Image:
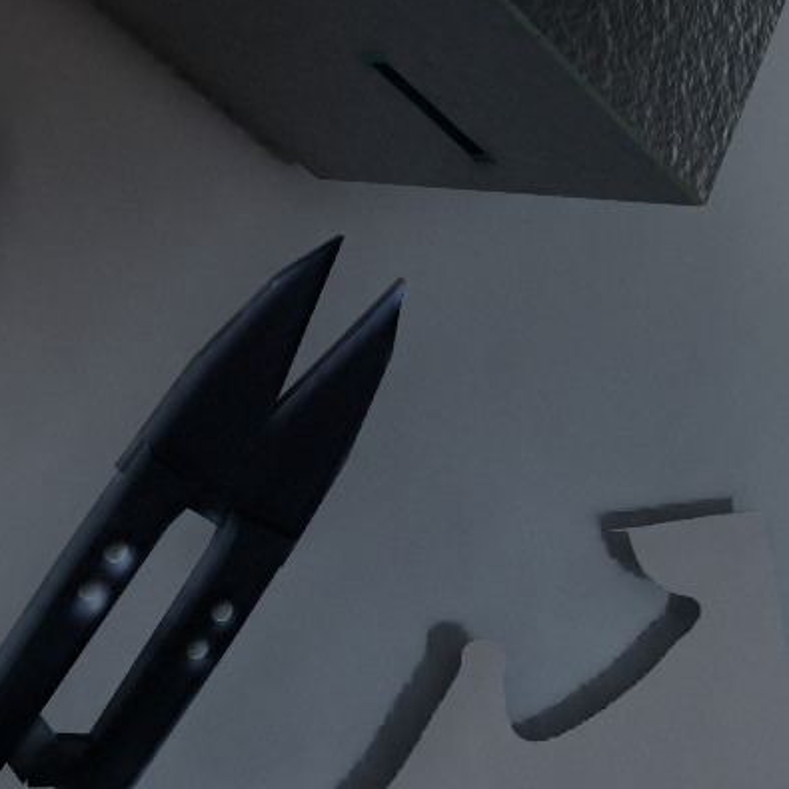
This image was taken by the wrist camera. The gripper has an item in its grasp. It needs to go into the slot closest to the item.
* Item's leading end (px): (372, 256)
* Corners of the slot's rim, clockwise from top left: (369, 63), (386, 62), (485, 154), (468, 153)
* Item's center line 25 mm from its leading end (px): (255, 434)
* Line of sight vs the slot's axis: 68°
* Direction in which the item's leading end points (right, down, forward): [0.55, -0.83, 0.11]

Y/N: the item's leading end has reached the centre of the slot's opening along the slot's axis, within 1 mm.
No
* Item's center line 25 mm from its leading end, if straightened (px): (281, 448)
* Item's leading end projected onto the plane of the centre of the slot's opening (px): (447, 98)

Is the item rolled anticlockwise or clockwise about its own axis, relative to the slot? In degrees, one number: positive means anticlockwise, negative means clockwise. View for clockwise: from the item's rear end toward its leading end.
13

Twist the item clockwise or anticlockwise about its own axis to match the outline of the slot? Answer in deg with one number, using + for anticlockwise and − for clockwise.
-13

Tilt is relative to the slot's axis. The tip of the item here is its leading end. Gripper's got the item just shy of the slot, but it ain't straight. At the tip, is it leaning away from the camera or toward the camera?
Toward

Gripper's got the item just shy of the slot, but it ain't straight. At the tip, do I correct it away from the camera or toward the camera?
Away

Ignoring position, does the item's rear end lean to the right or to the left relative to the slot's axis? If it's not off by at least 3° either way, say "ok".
Left

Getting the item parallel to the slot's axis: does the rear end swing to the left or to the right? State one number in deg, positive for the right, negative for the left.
8

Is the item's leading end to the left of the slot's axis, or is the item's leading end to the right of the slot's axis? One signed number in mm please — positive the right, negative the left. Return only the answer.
1.5

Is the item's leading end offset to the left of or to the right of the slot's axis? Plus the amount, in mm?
Right, 1.5 mm

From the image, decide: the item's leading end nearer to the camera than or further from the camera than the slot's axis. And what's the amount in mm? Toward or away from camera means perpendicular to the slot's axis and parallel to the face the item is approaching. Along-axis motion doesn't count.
Nearer, 5.8 mm

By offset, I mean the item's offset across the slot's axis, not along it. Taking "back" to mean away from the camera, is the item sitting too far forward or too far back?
too far forward
